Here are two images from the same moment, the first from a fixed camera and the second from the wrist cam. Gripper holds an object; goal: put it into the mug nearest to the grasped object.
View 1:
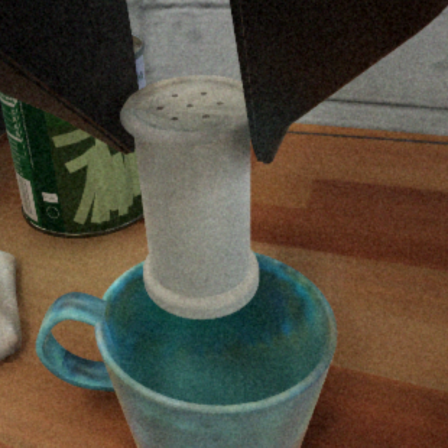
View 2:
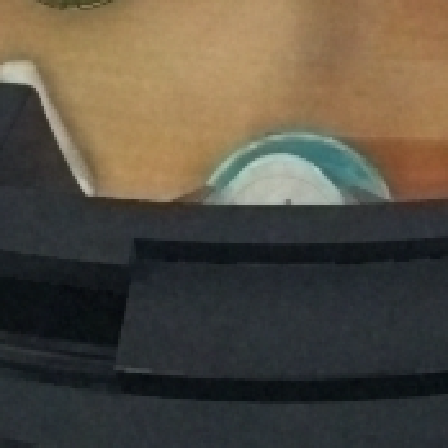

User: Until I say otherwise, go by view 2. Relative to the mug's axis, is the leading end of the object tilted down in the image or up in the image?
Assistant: up

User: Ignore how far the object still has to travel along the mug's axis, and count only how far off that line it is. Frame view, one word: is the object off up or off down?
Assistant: up

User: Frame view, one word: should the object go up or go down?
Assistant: down

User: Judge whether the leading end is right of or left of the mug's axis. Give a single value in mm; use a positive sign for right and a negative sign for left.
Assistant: -4

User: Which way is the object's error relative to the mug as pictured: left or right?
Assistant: Left

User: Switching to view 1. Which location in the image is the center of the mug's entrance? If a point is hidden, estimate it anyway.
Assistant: [210, 313]

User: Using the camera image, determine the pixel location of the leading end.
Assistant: [200, 278]

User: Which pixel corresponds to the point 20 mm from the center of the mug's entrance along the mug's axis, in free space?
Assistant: [208, 248]

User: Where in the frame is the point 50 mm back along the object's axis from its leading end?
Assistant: [189, 107]

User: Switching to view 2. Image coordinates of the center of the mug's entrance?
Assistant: [295, 230]

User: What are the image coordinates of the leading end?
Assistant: [280, 203]

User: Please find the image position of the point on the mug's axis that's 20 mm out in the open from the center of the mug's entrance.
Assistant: [296, 234]

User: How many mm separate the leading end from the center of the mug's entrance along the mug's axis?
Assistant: 4 mm

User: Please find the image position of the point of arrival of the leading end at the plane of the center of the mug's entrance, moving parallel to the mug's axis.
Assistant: [280, 203]

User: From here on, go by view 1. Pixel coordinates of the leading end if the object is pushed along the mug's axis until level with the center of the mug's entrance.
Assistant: [200, 290]

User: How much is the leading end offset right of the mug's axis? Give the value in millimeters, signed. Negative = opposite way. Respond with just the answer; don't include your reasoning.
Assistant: -2
